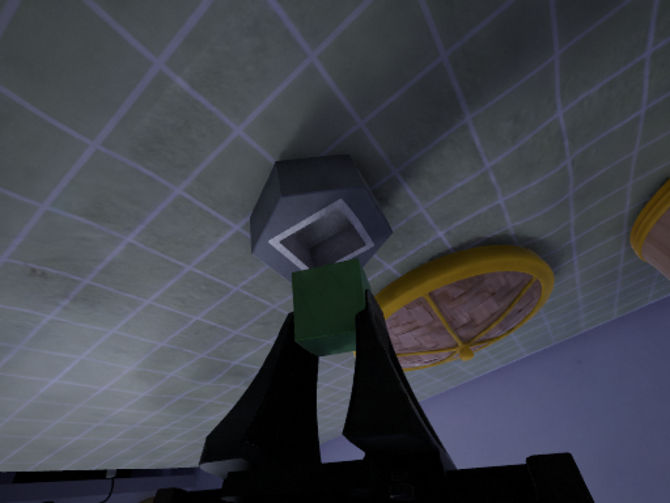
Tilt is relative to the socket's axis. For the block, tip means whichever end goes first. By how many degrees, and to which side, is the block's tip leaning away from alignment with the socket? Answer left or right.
8.7 degrees, right
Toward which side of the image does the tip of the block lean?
Right
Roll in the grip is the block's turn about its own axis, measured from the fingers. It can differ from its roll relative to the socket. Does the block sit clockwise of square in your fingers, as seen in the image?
Yes
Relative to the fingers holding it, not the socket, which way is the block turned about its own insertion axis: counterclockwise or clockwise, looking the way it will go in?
Clockwise
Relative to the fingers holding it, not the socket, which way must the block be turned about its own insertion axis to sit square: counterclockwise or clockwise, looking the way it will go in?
Counterclockwise
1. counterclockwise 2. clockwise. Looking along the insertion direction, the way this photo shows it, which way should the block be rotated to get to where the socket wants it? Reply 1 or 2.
1
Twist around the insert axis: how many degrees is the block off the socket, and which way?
11.3°, clockwise
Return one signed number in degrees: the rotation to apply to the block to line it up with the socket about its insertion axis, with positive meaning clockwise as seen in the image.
-11.3
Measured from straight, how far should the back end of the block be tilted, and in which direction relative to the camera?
9.2°, toward the camera
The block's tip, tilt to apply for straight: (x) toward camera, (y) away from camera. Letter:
y
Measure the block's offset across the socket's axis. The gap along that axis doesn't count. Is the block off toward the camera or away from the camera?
away from the camera
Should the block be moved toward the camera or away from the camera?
toward the camera
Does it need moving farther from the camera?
No.
